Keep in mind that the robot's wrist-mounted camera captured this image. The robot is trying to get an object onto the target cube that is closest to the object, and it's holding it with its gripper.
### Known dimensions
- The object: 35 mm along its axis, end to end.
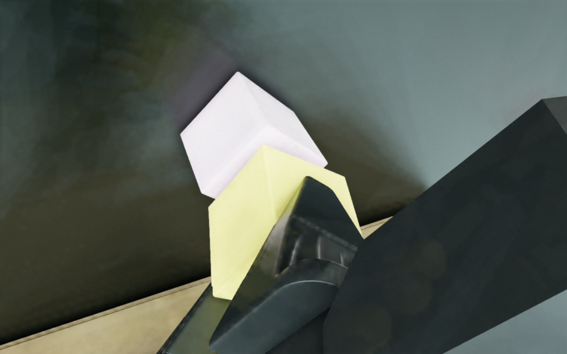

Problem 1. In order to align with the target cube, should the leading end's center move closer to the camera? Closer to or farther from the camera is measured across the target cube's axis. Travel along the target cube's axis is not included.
No

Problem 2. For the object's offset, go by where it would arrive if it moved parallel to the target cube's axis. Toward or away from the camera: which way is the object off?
Toward the camera

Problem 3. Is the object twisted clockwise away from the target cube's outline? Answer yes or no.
No

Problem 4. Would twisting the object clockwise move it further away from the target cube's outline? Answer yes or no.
No

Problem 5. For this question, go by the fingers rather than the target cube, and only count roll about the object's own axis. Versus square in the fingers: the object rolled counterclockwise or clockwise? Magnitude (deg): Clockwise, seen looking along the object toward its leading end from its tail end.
0.3° clockwise

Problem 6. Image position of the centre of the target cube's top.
(267, 178)

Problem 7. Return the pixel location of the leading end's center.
(275, 191)

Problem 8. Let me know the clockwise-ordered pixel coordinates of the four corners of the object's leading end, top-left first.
(262, 141), (345, 176), (286, 230), (206, 206)

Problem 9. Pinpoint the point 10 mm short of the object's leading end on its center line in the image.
(279, 213)

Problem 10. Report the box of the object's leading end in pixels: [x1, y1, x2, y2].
[206, 141, 345, 230]

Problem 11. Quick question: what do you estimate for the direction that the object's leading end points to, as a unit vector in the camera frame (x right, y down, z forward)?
[-0.14, -0.74, 0.66]

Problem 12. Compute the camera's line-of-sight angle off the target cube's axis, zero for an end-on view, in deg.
48.0

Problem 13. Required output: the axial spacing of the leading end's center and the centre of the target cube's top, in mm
9

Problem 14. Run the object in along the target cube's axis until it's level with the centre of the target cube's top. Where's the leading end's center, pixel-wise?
(267, 174)
